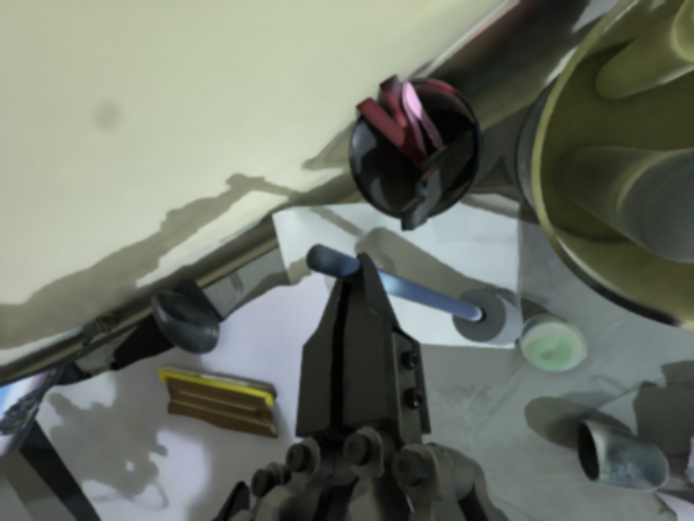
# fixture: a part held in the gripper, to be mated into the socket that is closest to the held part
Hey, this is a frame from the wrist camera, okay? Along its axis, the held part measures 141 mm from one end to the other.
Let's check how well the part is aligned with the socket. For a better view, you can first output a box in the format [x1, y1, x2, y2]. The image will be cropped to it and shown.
[410, 250, 550, 390]
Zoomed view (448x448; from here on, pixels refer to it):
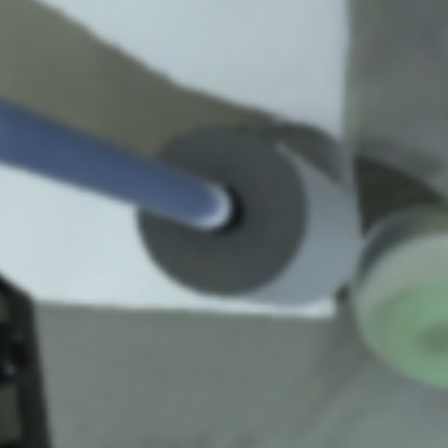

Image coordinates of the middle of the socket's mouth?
(218, 209)

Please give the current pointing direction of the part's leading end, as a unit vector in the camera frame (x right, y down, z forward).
[0.62, 0.24, 0.75]

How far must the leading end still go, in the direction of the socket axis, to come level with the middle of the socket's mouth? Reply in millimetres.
Can't tell exactly at this size: about 0 to 12 mm. A closer look would settle it.

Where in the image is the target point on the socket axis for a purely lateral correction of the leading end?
(209, 206)

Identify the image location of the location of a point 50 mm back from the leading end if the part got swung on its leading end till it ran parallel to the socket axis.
(115, 170)

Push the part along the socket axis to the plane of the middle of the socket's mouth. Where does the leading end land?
(217, 208)

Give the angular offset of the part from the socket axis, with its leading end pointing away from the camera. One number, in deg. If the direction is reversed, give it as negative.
-3.6

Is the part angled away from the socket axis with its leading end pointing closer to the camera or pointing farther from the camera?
closer
